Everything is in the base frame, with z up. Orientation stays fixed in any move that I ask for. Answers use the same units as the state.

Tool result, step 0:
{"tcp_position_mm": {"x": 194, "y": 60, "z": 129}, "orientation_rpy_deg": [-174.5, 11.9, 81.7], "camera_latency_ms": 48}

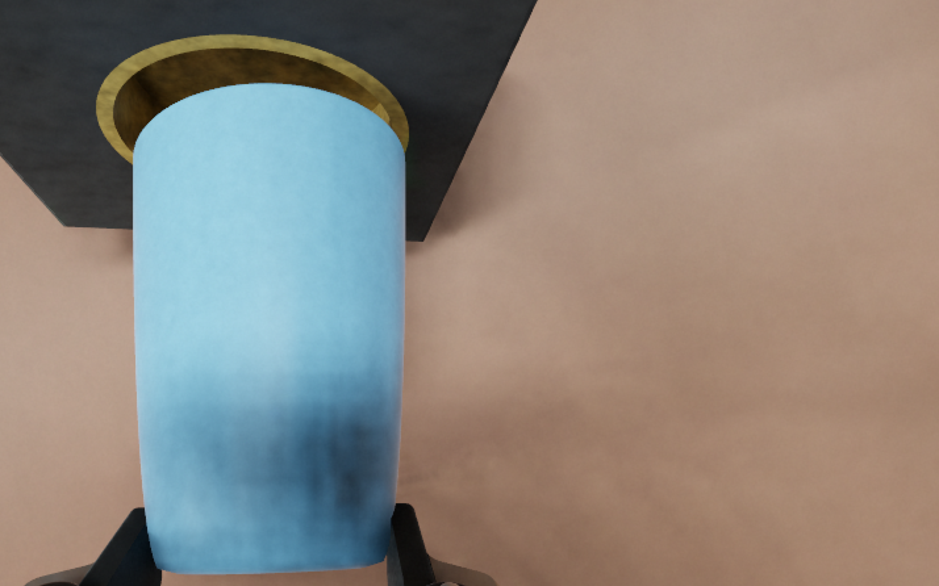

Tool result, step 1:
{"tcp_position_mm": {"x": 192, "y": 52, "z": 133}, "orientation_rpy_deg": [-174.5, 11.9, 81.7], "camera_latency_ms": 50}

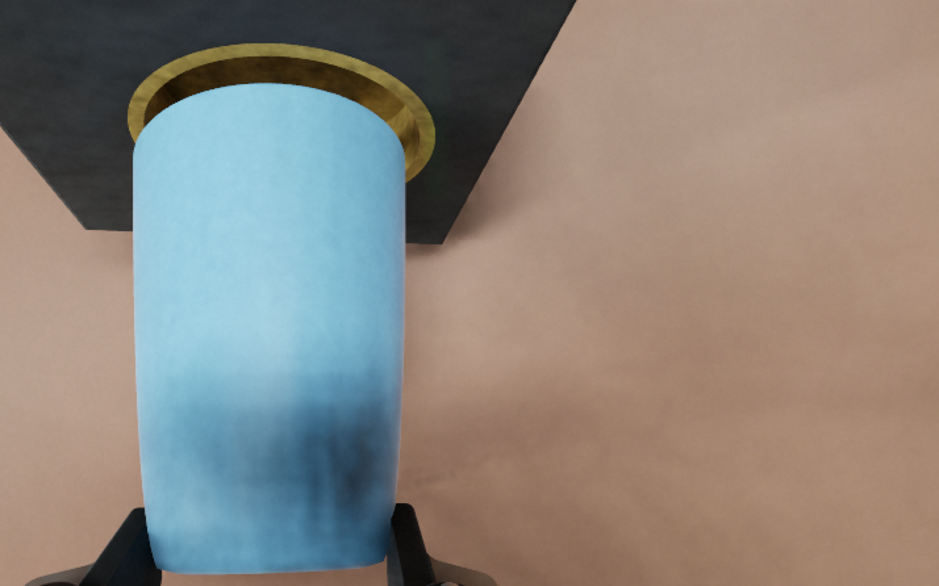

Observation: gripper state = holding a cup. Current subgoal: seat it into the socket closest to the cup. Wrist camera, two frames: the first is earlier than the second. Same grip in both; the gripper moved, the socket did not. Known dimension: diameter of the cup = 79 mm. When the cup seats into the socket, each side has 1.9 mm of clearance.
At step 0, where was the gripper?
{"x": 194, "y": 60, "z": 129}
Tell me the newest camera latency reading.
50 ms
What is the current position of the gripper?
{"x": 192, "y": 52, "z": 133}
